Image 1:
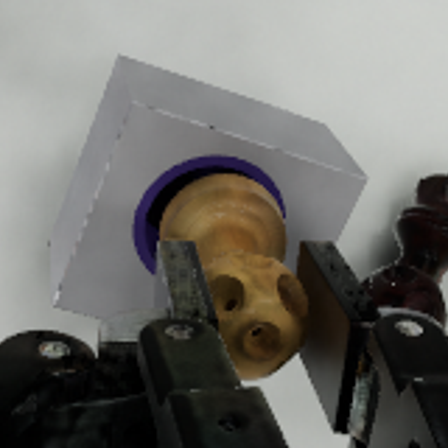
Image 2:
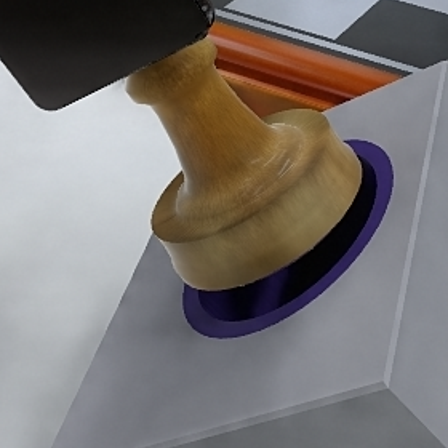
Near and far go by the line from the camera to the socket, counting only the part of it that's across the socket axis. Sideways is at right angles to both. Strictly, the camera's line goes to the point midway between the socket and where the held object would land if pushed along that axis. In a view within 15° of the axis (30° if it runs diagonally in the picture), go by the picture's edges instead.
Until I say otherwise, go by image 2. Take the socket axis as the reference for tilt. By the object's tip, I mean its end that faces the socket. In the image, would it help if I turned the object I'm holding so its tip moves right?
Yes
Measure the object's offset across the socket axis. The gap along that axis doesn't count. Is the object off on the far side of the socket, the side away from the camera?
No
